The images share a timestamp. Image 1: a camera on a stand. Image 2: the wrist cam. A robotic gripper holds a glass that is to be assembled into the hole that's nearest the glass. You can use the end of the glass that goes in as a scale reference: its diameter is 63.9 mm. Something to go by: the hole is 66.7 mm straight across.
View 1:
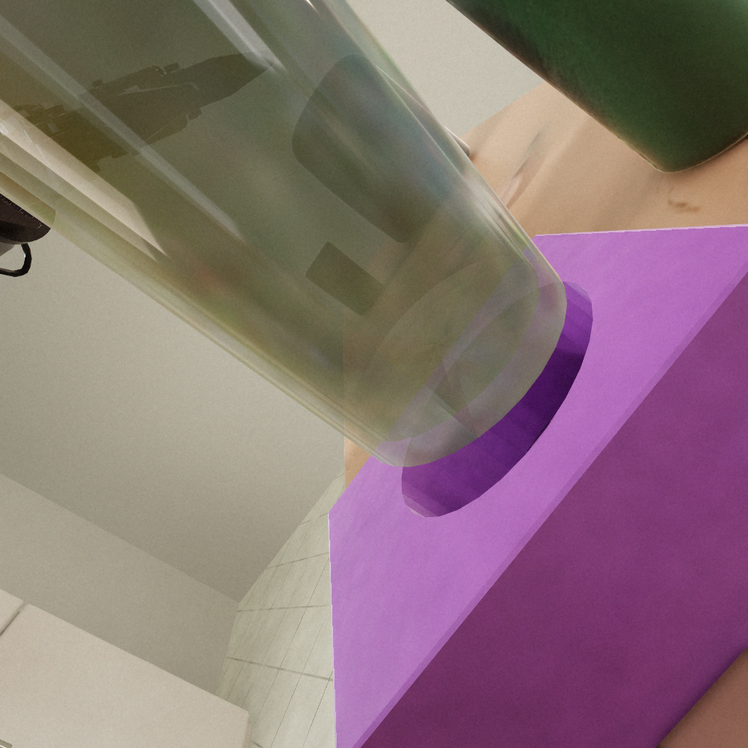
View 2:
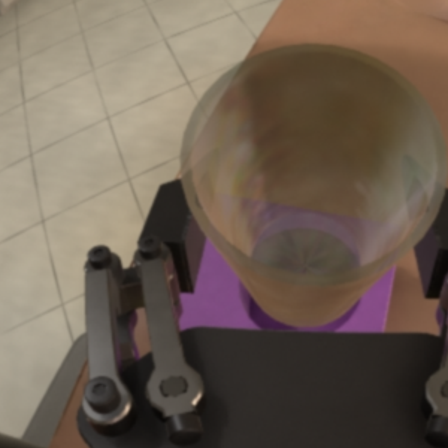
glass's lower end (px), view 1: [452, 357]
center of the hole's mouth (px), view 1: [484, 394]
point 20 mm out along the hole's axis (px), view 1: [419, 348]
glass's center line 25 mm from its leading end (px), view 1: [383, 291]
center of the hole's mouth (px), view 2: [300, 281]
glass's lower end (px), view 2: [305, 268]
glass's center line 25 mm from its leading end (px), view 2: [306, 255]
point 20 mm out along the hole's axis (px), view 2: [297, 264]
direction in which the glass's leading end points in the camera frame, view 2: [-0.05, 0.36, 0.93]
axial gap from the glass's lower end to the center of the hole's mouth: 11 mm
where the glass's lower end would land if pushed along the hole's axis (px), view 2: [306, 277]
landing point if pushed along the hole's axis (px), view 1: [486, 382]
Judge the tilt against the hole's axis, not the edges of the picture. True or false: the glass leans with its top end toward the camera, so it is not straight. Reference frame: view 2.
True
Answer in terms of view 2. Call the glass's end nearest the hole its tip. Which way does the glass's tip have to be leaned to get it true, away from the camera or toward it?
Toward
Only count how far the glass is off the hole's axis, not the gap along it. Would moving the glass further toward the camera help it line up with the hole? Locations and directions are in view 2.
Yes
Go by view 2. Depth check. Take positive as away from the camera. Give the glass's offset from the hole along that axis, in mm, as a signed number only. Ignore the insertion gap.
+2
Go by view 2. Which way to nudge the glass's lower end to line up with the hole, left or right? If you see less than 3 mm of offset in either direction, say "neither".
left
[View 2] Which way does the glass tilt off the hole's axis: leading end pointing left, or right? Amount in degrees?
3° left
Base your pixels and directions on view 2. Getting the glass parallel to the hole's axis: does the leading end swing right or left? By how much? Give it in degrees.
3° right
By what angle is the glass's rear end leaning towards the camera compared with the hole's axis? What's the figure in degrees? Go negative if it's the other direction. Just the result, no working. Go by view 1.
12
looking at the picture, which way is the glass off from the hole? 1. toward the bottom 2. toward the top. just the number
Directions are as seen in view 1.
2
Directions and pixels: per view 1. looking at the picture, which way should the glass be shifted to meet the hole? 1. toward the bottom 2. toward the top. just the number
1
